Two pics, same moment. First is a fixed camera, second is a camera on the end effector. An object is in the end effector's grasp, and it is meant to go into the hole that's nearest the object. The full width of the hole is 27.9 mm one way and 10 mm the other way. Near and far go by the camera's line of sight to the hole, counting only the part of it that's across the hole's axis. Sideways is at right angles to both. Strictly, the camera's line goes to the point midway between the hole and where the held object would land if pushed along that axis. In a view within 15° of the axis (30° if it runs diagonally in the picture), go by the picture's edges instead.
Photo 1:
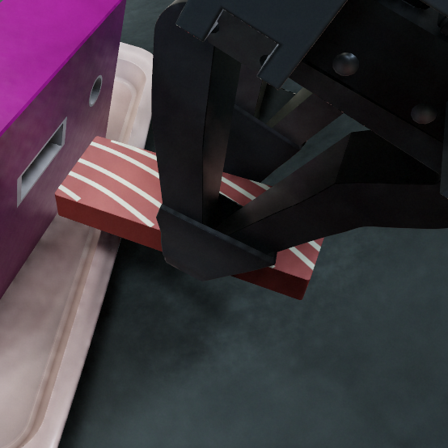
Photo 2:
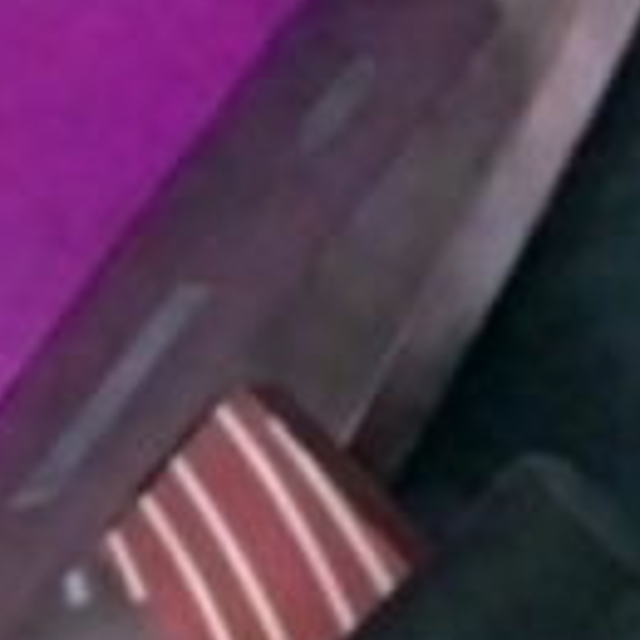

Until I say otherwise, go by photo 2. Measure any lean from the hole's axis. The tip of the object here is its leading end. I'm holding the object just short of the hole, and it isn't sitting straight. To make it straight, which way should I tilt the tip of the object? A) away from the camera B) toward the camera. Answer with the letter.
B

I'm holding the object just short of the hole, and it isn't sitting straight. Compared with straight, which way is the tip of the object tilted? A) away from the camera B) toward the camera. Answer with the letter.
A

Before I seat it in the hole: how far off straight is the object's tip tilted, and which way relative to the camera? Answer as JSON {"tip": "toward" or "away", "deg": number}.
{"tip": "away", "deg": 6.4}

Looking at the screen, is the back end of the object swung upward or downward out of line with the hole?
downward

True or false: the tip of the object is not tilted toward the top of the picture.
False

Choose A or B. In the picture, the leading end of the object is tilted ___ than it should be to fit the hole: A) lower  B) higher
B
